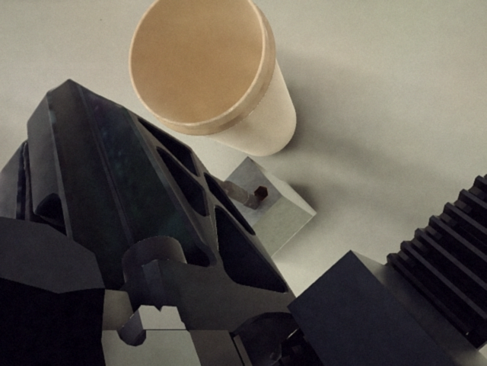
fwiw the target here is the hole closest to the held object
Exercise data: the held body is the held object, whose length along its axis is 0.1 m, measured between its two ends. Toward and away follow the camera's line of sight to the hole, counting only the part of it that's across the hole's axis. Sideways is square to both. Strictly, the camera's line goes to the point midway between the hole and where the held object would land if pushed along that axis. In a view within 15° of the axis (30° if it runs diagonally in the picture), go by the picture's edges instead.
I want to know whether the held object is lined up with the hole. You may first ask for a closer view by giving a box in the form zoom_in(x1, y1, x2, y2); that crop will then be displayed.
zoom_in(180, 140, 280, 240)
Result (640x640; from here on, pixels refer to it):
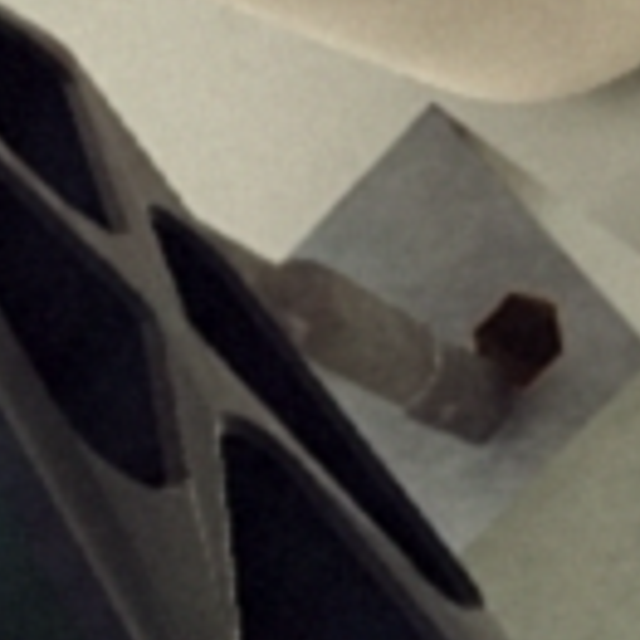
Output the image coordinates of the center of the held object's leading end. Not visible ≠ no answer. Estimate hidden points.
(480, 407)
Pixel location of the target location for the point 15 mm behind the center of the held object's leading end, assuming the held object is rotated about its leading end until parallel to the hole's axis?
(374, 349)
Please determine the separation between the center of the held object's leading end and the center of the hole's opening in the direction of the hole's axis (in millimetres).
0
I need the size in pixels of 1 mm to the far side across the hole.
10.8
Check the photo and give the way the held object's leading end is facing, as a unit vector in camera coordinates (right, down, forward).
[0.53, 0.32, 0.79]
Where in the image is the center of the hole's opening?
(517, 340)
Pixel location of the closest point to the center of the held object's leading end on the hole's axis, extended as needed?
(514, 338)
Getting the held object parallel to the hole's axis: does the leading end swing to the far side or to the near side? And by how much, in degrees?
0°
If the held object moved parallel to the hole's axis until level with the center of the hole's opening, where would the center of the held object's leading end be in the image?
(484, 409)
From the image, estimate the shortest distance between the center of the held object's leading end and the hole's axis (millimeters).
6
